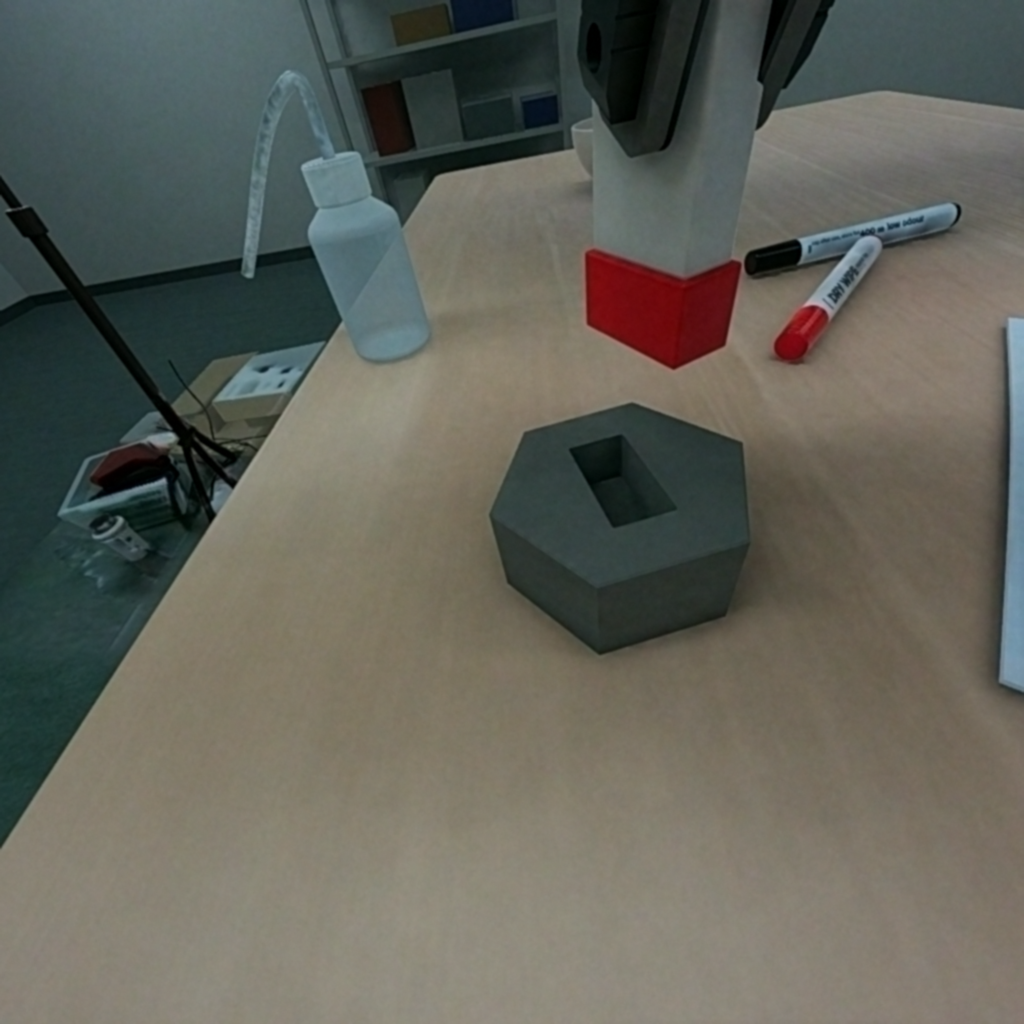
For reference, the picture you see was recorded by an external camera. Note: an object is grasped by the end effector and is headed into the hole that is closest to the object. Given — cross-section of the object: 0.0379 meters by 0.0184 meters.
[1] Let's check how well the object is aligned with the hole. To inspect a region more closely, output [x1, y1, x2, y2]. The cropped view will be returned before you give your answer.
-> [440, 110, 990, 660]
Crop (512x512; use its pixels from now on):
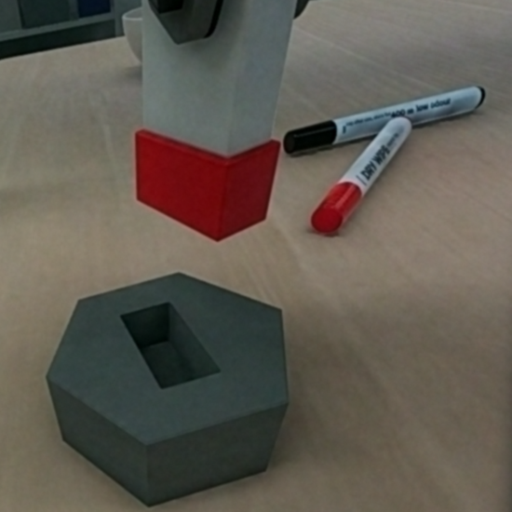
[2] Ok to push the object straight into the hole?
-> Not yet. Roll the object 15.4° clockwise, as seen from its top. Shift the object 8 mm left and 22 mm to the near side. Then slide it straight in.
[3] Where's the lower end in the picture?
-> (196, 209)
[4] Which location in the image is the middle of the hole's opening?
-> (165, 341)
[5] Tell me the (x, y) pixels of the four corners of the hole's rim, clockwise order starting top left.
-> (119, 315), (169, 301), (222, 371), (161, 389)
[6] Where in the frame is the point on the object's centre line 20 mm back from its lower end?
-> (201, 139)
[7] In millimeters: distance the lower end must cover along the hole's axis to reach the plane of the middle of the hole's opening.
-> 35 mm
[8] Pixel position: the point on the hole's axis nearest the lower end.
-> (167, 247)
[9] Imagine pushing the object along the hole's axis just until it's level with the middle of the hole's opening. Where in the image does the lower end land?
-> (190, 301)
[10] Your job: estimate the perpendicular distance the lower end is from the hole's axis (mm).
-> 23
